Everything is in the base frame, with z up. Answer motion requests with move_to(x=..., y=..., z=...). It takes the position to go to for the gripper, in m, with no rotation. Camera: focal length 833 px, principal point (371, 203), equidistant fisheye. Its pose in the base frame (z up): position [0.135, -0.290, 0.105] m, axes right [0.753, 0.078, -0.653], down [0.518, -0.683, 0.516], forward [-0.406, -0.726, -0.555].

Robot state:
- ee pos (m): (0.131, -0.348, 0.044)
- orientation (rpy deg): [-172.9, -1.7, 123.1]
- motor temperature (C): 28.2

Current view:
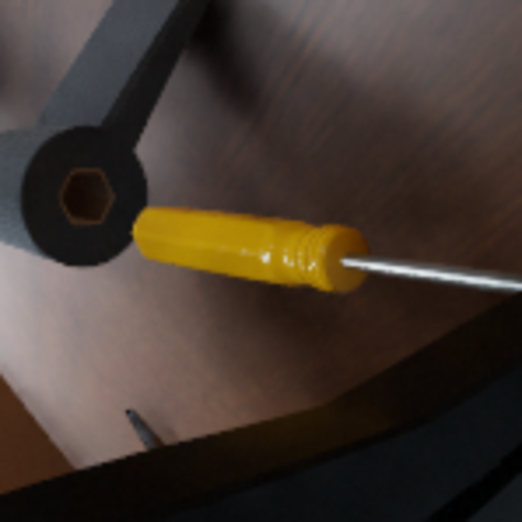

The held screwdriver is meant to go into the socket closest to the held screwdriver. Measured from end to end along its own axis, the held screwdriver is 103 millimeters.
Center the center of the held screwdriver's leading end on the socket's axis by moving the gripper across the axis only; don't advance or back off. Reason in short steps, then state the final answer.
Now at (0.131, -0.348, 0.044)
Move by (-0.003, 0.004, -0.001)
x: 0.131 - 0.003 = 0.128
y: -0.348 + 0.004 = -0.344
z: 0.044 - 0.001 = 0.043
Answer: move_to(x=0.128, y=-0.344, z=0.043)
